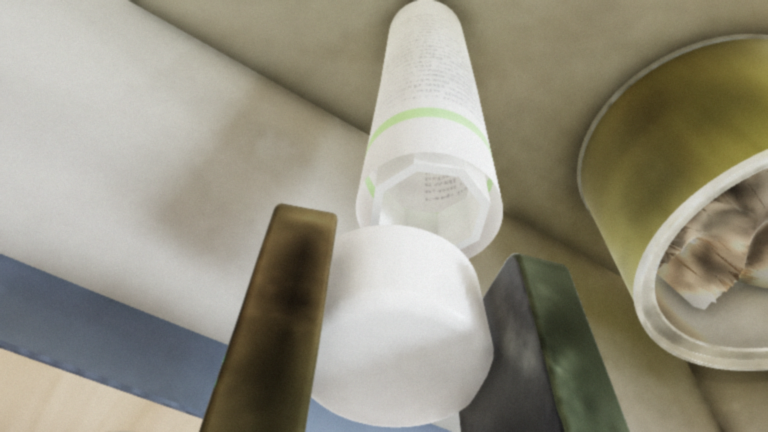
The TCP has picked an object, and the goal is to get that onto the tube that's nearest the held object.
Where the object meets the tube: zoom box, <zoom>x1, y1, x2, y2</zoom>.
<zoom>240, 90, 550, 400</zoom>
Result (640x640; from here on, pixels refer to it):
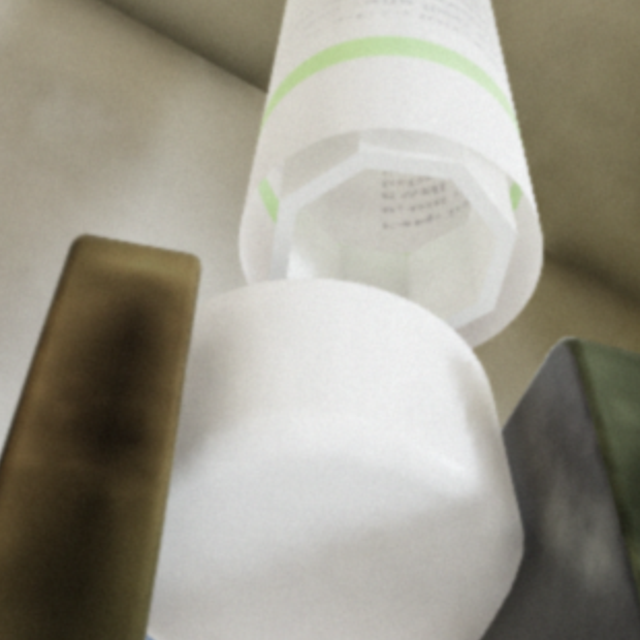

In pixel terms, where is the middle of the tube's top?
x=389, y=257

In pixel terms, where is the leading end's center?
x=314, y=419

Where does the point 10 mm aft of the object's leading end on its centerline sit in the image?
x=315, y=532

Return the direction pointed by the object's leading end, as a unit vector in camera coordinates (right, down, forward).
[0.01, -0.55, 0.84]

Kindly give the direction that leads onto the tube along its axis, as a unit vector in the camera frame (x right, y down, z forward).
[0.06, -0.60, 0.80]

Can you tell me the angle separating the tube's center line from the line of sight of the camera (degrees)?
37

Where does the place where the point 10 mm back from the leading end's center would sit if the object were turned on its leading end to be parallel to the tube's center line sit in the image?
x=307, y=539

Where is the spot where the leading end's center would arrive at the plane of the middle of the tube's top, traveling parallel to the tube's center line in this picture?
x=322, y=290

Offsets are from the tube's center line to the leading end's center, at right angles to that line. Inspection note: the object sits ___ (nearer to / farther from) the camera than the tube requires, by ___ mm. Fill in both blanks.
Farther from, 3 mm

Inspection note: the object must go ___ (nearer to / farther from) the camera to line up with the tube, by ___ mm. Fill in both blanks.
Nearer to, 3 mm

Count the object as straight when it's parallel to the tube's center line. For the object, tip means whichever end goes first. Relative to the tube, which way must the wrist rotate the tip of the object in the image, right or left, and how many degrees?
Right, 3 degrees

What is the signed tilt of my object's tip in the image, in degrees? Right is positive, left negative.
-3°

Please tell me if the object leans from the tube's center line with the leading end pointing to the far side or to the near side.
Far side

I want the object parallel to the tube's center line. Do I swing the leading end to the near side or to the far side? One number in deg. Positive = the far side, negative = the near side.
-4
